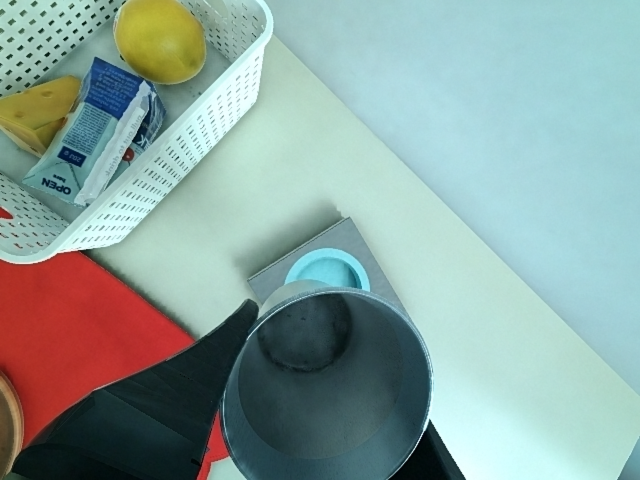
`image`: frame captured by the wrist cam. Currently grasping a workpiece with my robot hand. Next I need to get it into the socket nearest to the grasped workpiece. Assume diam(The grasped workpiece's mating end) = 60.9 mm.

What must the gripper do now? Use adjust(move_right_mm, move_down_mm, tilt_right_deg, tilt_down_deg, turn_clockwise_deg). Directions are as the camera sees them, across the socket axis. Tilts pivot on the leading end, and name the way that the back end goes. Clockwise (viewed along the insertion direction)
adjust(33.0, -8.2, 1, -3, 0)
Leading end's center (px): (305, 326)
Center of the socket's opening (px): (328, 292)
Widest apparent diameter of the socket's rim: 73 px
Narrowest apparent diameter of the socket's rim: 69 px
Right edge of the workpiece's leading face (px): (349, 323)
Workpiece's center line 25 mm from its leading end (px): (311, 340)
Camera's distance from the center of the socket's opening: 26.0 cm
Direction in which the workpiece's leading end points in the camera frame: [-0.18, -0.02, 0.98]
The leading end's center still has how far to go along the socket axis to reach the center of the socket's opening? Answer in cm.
Can't tell exactly from this far: probably 5.8 to 8.5 cm. A closer look would help.
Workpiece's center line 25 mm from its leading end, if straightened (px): (312, 338)
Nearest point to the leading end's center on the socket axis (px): (355, 310)
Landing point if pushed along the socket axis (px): (291, 303)
